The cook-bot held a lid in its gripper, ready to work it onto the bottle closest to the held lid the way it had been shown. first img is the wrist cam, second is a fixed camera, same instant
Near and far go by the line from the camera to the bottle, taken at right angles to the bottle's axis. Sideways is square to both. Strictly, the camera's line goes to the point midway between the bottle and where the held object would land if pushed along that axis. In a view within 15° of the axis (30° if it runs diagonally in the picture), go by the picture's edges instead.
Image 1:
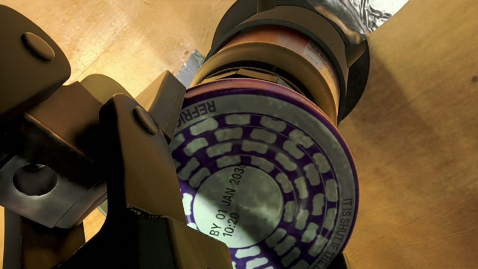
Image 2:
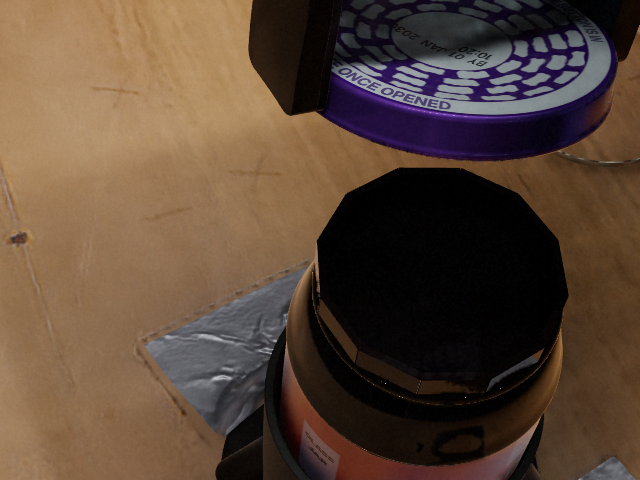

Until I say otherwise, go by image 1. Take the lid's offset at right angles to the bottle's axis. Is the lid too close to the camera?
Yes.

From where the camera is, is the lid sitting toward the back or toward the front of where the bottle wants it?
front

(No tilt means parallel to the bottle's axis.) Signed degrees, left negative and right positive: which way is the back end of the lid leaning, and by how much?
+15.9°

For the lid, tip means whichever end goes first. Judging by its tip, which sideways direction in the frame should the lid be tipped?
Right

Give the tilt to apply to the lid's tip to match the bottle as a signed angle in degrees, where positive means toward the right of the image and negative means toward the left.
+15.9°

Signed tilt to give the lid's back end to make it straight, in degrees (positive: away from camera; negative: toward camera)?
+12.9°

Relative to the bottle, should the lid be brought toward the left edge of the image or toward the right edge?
It should be brought toward the left edge.
